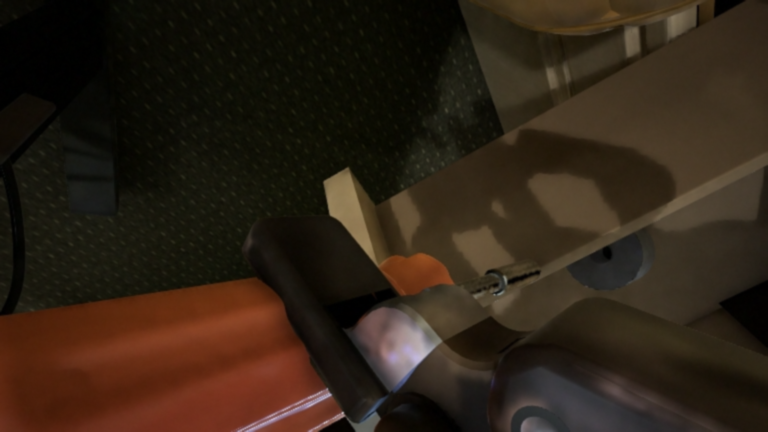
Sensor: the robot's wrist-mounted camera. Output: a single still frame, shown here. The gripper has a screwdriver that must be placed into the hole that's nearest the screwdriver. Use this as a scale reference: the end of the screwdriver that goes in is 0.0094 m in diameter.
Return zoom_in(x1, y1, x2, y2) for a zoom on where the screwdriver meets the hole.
zoom_in(490, 180, 660, 350)
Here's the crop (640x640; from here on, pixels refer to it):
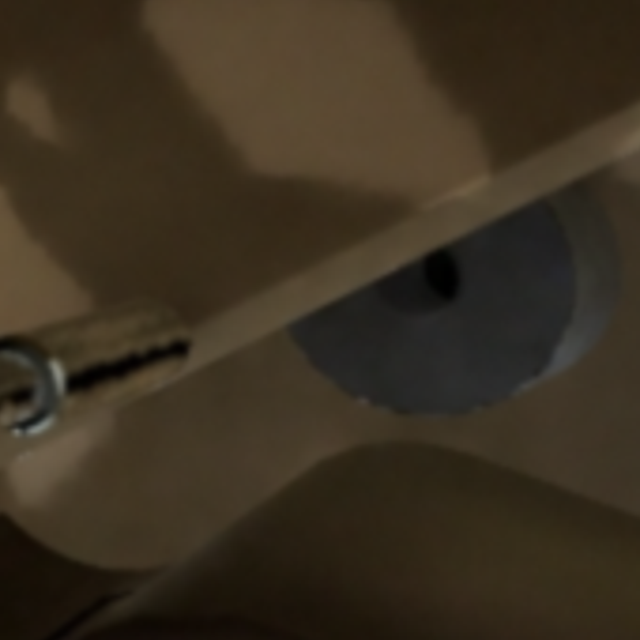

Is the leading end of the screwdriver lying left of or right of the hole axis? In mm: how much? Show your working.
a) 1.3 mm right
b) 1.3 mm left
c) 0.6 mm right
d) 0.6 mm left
Leading end at (183, 328), hole at (415, 277)
Gap along the axis ≈ 96.3 mm
Pushed straight in, it lands at (406, 281)
Its miss has a component of 9.0 px left
Scale that way ≈ 6.71 px/mm
Offset = 9.0 / 6.71 = 1.3 mm
Answer: b

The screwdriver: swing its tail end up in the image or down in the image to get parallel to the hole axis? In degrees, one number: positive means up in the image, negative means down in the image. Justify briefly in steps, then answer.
Leading end at (183, 328)
30 mm back along its center line: (81, 362)
If it were straight, that would be at (74, 351)
The difference has a component of 10.2 px down in the image
At about 9.76 px/mm, that's 10.2 / 9.76 = 1.0 mm
Its tail end leans asin(1.0 / 30) = 2° that way, so its leading end points up in the image
Answer: 2

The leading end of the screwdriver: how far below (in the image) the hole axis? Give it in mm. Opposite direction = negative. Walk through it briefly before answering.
Leading end at (183, 328), hole at (415, 277)
Gap along the axis ≈ 96.3 mm
Pushed straight in, it lands at (406, 281)
Its miss has a component of 4.4 px down in the image
Scale that way ≈ 6.16 px/mm
Offset = 4.4 / 6.16 = 0.7 mm
Answer: 0.7

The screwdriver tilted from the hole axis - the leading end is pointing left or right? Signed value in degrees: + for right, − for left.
-1
